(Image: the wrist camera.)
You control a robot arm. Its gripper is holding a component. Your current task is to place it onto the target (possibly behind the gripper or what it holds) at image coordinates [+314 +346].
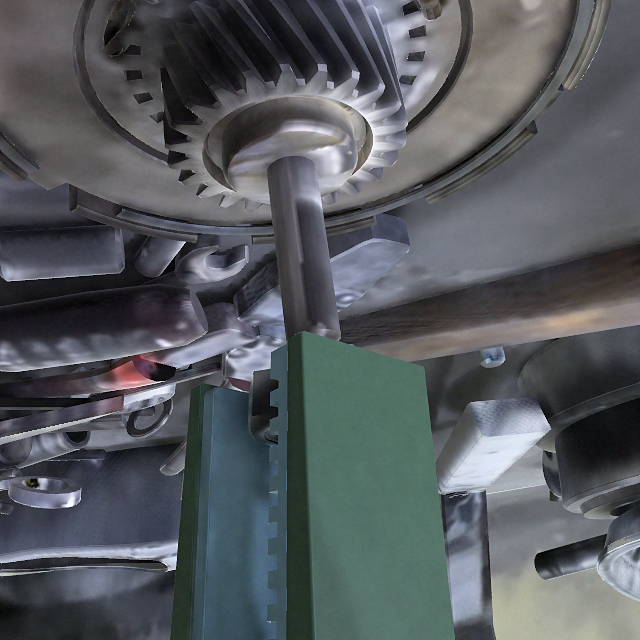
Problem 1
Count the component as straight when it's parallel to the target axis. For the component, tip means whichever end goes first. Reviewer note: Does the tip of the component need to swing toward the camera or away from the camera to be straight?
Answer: The tip needs to swing 1.8° toward the camera.
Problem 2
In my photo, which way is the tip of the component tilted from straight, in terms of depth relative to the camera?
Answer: Away from the camera
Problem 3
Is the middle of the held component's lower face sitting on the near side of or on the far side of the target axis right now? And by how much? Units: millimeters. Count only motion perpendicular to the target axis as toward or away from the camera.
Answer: 2 mm to the near side
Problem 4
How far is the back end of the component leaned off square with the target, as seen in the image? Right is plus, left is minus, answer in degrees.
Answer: -6.9°
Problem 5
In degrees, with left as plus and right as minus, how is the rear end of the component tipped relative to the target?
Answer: +6.9°
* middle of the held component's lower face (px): (304, 384)
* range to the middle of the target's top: 12.6 cm
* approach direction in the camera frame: [-0.12, -0.91, 0.39]
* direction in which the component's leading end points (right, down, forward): [0.00, -0.91, 0.42]
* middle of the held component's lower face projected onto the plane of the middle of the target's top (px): (299, 344)
